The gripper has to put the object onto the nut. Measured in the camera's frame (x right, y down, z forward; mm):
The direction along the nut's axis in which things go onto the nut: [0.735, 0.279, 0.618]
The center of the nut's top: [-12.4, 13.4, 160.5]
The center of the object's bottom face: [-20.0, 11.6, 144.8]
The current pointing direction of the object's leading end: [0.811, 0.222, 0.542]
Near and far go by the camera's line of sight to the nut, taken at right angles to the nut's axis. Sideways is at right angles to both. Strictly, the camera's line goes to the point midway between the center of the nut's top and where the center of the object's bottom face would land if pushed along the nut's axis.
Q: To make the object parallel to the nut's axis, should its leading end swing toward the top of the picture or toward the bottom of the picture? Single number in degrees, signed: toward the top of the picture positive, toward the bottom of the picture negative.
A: -4
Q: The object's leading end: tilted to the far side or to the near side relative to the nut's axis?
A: near side
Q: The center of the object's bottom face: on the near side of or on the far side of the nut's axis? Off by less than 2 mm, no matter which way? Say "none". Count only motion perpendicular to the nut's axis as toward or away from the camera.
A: near side
